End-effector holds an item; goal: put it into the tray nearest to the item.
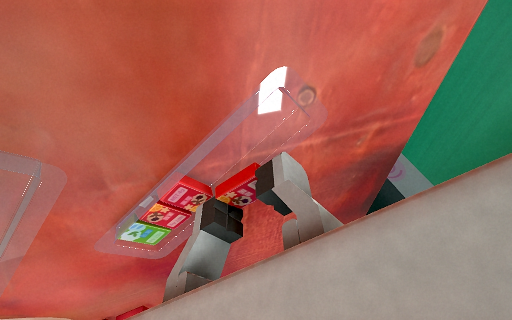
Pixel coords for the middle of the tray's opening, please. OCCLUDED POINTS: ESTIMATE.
(207, 185)

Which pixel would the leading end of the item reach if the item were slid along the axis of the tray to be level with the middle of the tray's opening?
(237, 162)

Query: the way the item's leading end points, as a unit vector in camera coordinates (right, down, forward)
[-0.14, -0.78, 0.61]

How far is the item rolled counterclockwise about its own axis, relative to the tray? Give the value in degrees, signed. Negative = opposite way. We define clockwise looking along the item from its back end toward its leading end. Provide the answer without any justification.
+1.6

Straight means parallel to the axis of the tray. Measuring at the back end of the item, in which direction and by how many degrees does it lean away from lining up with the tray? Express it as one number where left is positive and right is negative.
+12.0°

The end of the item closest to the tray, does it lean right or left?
It leans right.

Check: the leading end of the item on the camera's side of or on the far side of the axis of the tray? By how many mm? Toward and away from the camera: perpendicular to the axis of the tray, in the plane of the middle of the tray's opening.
8.8 mm to the camera's side

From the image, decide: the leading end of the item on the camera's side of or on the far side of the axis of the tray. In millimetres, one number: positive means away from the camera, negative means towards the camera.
-8.8

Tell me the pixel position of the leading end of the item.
(245, 180)

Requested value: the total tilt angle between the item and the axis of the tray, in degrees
12.7
